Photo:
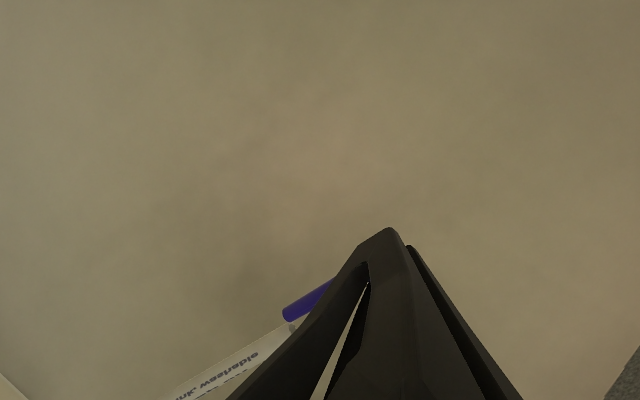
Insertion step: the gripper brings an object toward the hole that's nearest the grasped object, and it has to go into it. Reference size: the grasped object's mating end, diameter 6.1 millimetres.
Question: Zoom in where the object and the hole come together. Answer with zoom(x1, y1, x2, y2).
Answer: zoom(240, 260, 340, 360)
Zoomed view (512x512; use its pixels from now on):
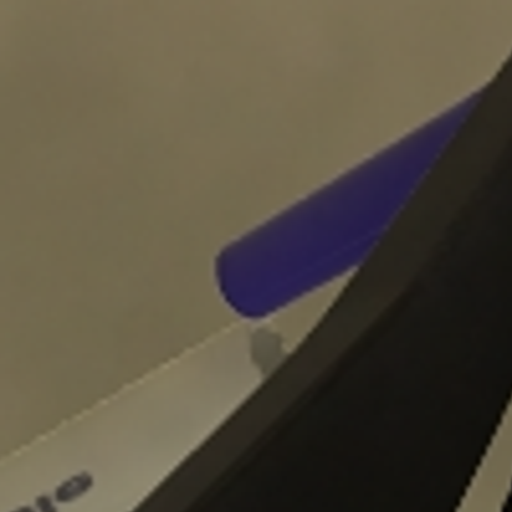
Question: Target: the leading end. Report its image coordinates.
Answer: (248, 278)
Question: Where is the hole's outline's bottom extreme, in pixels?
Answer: (296, 405)
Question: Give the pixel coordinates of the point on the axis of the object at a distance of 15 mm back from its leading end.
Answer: (380, 201)
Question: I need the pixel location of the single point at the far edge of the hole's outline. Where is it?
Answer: (288, 355)
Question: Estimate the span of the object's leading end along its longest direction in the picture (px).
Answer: 84 px
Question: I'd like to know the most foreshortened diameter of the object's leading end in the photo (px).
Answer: 60 px
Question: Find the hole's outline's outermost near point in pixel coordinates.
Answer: (261, 373)
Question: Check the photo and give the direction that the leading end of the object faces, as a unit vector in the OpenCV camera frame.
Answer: [-0.66, 0.52, 0.55]
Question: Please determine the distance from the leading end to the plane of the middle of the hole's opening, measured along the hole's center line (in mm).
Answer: 3.8 mm
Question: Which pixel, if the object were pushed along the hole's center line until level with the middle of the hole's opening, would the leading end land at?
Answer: (206, 303)
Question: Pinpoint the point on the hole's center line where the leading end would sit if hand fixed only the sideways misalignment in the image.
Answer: (316, 340)
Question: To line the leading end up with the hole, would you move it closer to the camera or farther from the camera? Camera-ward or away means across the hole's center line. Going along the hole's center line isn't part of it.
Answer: Farther
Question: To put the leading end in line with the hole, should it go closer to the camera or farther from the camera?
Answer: Farther
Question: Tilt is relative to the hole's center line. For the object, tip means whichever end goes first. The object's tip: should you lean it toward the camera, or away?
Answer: toward
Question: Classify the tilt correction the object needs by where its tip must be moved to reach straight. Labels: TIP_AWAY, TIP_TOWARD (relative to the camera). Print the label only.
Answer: TIP_TOWARD
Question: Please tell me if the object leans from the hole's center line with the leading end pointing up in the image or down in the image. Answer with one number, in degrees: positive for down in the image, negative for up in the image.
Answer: -1
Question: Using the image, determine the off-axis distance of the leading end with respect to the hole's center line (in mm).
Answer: 9.3 mm
